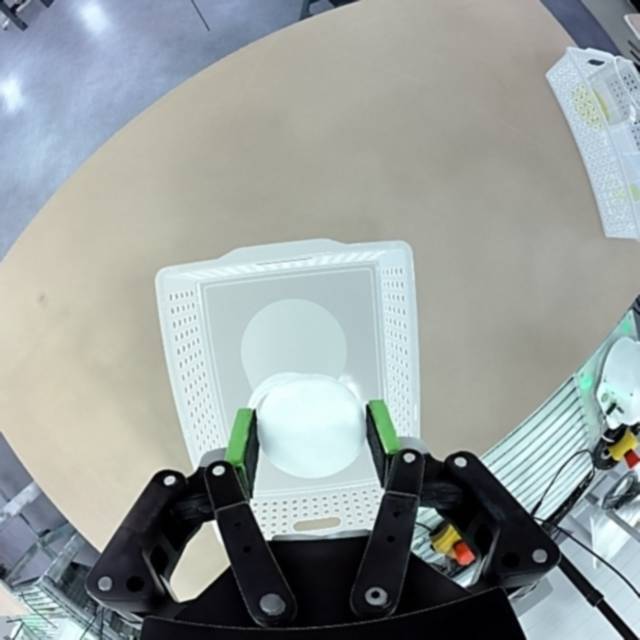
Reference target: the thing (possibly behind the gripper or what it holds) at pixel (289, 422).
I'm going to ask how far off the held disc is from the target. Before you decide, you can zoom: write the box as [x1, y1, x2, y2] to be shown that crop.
[190, 320, 420, 550]
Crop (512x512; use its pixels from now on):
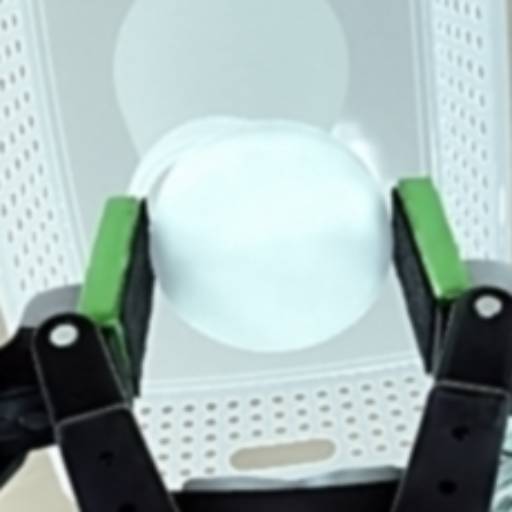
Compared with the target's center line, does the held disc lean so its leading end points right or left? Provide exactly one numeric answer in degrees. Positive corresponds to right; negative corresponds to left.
1
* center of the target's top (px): x=221, y=227
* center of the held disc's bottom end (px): x=270, y=227
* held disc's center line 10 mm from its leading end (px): x=271, y=247
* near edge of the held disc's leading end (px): x=270, y=117
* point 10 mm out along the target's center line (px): x=220, y=246
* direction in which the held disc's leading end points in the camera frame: [-0.05, -0.13, 0.99]
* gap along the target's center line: 1.1 mm
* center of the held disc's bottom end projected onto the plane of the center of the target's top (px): x=270, y=225
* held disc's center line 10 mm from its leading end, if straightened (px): x=272, y=247
